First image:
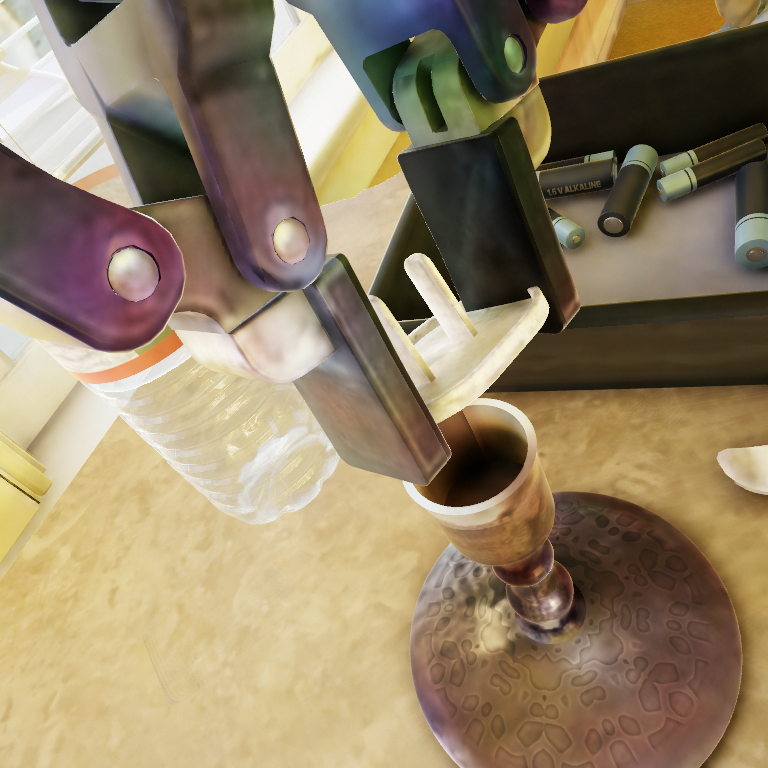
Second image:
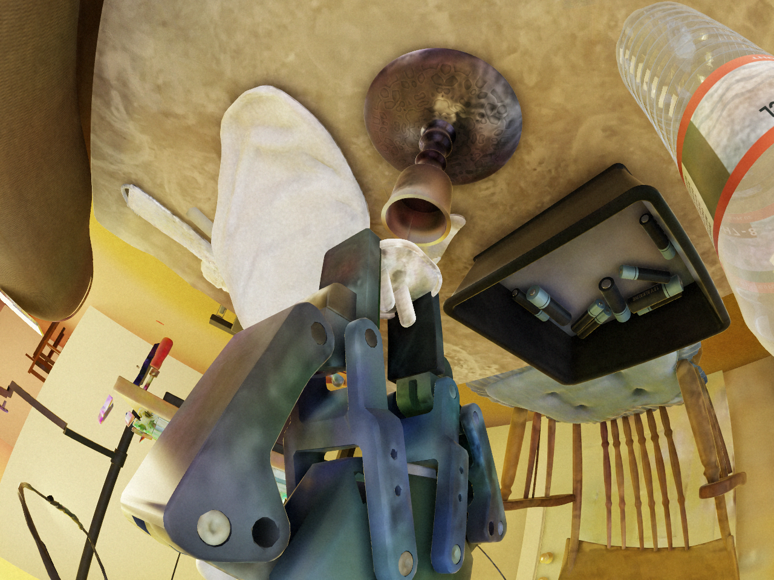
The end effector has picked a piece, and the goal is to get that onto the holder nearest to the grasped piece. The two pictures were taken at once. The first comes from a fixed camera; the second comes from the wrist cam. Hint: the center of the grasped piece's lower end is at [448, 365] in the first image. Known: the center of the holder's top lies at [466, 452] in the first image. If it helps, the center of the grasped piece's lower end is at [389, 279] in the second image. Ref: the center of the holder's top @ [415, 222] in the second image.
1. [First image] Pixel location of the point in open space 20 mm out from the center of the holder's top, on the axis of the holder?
[434, 391]

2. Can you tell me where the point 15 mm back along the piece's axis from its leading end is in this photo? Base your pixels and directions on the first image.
[402, 295]

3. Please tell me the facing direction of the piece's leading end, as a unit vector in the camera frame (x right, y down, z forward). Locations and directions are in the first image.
[0.55, 0.77, 0.31]

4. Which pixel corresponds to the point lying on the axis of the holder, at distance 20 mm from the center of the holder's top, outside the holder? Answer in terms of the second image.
[406, 257]

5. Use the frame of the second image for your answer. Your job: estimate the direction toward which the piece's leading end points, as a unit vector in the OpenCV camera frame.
[-0.16, -0.72, 0.67]

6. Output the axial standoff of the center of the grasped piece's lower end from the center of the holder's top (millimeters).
28 mm

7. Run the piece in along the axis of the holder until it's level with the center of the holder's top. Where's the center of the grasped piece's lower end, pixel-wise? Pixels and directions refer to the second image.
[405, 227]

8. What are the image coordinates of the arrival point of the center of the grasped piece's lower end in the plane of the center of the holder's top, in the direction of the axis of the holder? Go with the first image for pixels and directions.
[493, 458]

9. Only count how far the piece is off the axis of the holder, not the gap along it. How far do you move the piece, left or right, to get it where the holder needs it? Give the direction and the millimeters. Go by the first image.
4 mm left

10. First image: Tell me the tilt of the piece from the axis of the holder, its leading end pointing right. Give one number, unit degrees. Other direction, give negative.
7

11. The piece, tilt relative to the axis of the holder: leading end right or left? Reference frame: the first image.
Right

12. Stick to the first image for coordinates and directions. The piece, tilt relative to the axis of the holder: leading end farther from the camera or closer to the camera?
Closer

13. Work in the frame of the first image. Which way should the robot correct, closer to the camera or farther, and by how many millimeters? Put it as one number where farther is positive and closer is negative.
+4 mm

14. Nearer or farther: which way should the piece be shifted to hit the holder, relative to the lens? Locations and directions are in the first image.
Farther

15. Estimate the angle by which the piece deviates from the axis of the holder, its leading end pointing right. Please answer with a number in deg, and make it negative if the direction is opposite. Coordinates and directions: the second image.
-21

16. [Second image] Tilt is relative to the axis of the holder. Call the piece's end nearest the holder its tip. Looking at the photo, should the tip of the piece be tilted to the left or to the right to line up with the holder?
To the right.
